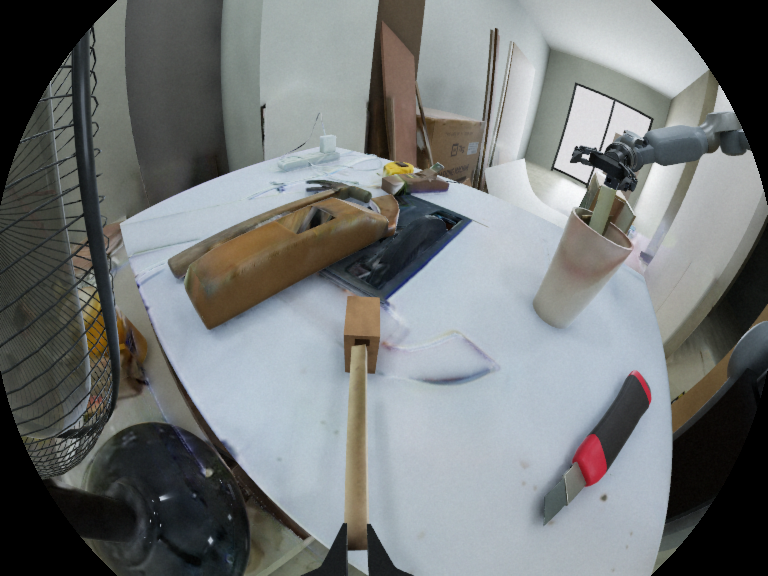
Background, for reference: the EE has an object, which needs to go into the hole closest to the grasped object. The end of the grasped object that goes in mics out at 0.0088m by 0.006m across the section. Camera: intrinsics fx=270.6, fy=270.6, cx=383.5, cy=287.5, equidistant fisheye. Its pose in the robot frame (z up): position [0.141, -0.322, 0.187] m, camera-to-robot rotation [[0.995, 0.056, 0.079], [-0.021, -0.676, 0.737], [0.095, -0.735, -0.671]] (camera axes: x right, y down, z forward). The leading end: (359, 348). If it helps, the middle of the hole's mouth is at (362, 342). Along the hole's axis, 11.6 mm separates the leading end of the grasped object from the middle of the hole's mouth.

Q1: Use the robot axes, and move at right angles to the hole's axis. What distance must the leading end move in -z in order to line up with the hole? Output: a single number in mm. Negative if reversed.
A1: 9.6
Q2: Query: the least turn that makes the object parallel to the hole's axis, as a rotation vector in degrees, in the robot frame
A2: [11, 0, -1]
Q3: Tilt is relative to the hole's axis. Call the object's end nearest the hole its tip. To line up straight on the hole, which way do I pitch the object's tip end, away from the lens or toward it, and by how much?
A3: Toward the lens, 11°
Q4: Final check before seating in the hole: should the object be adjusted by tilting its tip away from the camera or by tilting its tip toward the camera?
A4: It should be adjusted by tilting its tip 11° toward the camera.
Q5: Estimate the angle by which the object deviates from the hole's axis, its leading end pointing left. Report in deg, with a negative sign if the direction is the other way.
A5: 1
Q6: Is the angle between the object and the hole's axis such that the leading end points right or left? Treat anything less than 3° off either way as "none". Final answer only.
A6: none
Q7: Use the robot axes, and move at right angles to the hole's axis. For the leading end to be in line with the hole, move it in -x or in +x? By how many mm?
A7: +x, 1.6 mm
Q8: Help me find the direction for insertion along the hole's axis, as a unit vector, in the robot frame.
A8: [0.00, 1.00, 0.00]
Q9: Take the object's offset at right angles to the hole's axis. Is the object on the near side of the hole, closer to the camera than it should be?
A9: Yes
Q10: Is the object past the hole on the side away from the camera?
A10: No
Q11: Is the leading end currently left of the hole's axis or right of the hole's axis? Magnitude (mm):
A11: left, 1.6 mm
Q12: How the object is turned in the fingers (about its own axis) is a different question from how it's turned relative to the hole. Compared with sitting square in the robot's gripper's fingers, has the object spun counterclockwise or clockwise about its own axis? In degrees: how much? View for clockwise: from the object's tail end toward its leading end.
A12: Hard to tell from this view: somewhere between 5° clockwise and 25° counterclockwise. I'd look again from closer, or from another side.
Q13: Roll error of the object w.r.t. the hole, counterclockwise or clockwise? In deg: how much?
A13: Unclear from this view: probably between 3° clockwise and 27° counterclockwise. A closer look or another angle would help.
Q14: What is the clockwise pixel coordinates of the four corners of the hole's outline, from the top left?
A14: (354, 338), (370, 339), (369, 346), (354, 345)
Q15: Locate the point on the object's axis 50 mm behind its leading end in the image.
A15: (357, 420)
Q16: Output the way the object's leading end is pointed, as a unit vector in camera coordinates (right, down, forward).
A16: [-0.05, -0.52, 0.85]
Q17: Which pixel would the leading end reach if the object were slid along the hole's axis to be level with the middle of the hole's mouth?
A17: (360, 333)
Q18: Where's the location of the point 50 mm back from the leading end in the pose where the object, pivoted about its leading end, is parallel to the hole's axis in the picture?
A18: (356, 428)
